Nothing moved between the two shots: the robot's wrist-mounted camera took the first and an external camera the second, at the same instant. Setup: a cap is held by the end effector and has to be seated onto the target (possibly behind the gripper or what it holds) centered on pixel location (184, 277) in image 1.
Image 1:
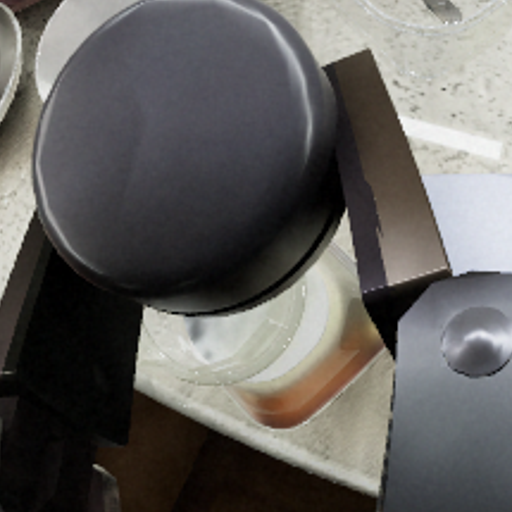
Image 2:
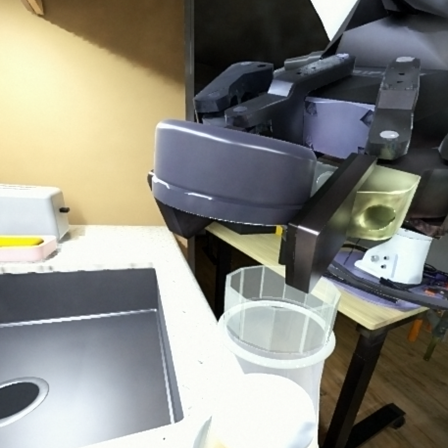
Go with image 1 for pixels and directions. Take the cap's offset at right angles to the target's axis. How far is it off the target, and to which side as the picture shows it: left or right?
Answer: 12 mm to the right

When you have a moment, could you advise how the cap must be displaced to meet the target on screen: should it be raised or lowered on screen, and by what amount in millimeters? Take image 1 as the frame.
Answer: Lowered, 11 mm

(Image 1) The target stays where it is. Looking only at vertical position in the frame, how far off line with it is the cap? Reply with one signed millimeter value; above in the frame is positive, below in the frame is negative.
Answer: +11 mm

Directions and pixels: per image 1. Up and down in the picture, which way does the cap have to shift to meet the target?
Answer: Down

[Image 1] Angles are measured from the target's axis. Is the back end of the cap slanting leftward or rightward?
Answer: It slants leftward.
